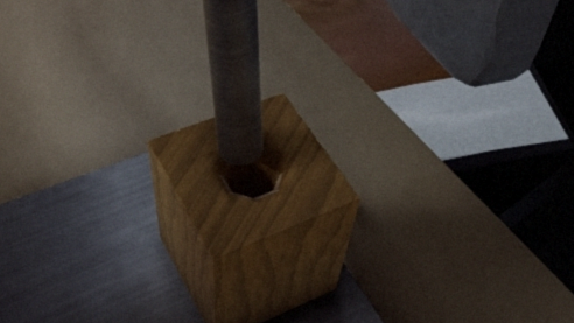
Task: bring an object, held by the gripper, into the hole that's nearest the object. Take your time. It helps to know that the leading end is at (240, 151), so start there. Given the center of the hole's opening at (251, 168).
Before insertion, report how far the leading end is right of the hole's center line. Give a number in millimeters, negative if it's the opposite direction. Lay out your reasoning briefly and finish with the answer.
Leading end at (240, 151), hole at (251, 168)
Gap along the axis ≈ 1.1 mm
Pushed straight in, it lands at (240, 155)
Its miss has a component of 11.6 px left
Scale that way ≈ 5.29 px/mm
Offset = 11.6 / 5.29 = 2.2 mm
Answer: -2.2

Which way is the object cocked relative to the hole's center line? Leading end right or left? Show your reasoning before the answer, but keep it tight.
Leading end at (240, 151)
30 mm back along its center line: (230, 13)
If it were straight, that would be at (244, 26)
The difference has a component of 15.1 px left
At about 6.43 px/mm, that's 15.1 / 6.43 = 2.3 mm
Its tail end leans asin(2.3 / 30) = 4° that way, so its leading end points right
Answer: Right

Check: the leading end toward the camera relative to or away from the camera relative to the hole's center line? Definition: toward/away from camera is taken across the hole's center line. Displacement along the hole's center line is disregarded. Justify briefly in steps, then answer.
Leading end at (240, 151), hole at (251, 168)
Gap along the axis ≈ 1.1 mm
Pushed straight in, it lands at (240, 155)
Its miss has a component of 13.0 px away from the camera
Scale that way ≈ 4.12 px/mm
Offset = 13.0 / 4.12 = 3.2 mm
Answer: Away

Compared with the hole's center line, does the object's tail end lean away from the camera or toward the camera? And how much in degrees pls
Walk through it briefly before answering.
If it were straight, the object would be seen about 40° from end-on
It's seen about 46° from end-on
Its tail end leans 46 - 40 = 6° away from the camera, so its leading end points toward the camera
Answer: Away, 6 deg
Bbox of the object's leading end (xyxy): [218, 136, 263, 167]
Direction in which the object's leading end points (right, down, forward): [0.04, 0.64, 0.77]
